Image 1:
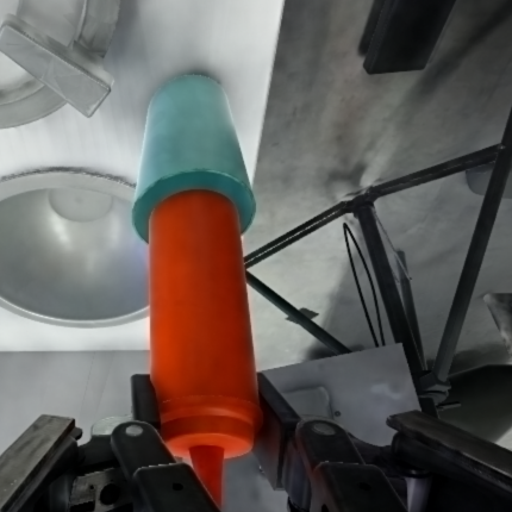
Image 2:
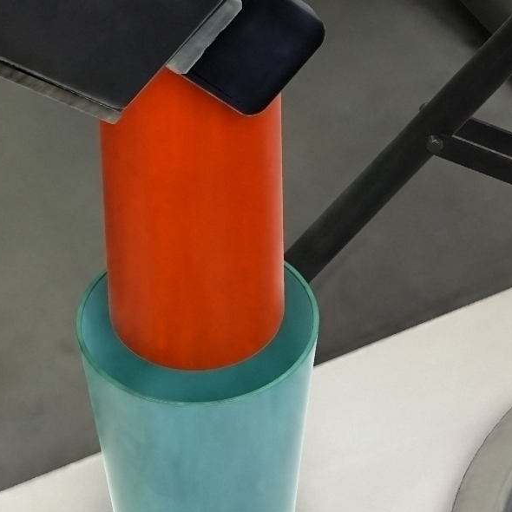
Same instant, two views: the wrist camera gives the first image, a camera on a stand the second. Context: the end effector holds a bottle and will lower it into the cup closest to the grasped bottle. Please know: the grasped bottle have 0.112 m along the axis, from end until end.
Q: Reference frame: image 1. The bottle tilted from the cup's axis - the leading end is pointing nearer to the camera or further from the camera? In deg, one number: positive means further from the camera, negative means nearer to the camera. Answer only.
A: 0
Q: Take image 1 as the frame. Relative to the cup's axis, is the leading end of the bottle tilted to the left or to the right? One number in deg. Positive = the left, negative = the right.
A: +1
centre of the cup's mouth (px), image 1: (192, 217)
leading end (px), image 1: (192, 220)
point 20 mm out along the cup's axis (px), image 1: (193, 256)
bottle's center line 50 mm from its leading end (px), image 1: (199, 327)
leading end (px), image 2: (196, 312)
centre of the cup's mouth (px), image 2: (197, 318)
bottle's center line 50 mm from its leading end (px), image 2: (190, 121)
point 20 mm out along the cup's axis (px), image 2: (194, 245)
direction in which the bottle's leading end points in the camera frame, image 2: [0.05, 0.73, 0.68]
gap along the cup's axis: 1.4 mm
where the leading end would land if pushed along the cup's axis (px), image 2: (196, 317)
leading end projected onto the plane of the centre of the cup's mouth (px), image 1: (192, 217)
